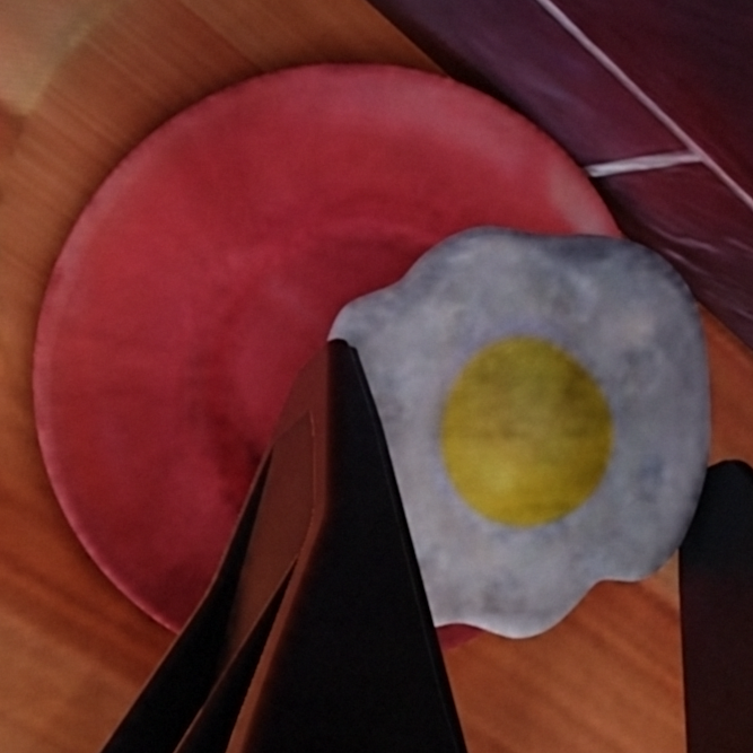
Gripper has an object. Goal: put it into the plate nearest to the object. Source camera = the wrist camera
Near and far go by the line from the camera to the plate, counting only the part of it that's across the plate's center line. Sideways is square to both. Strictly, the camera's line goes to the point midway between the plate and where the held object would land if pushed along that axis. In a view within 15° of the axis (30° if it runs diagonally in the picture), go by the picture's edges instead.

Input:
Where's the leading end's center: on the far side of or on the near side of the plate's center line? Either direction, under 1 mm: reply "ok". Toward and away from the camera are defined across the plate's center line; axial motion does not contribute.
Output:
Far side
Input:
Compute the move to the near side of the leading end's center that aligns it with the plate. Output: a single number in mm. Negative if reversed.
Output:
8.4
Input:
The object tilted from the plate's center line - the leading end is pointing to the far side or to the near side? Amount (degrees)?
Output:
0.5° to the near side
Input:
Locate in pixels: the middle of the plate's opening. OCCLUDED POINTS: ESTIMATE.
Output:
[382, 375]
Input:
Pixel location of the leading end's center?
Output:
[511, 425]
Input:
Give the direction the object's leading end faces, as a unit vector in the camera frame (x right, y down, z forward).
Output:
[-0.41, -0.05, 0.91]
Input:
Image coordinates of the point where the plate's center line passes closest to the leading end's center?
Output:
[456, 402]
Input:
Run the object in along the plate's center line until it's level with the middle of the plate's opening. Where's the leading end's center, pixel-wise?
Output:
[428, 395]
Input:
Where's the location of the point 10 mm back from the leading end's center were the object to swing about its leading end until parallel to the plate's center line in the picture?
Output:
[543, 437]
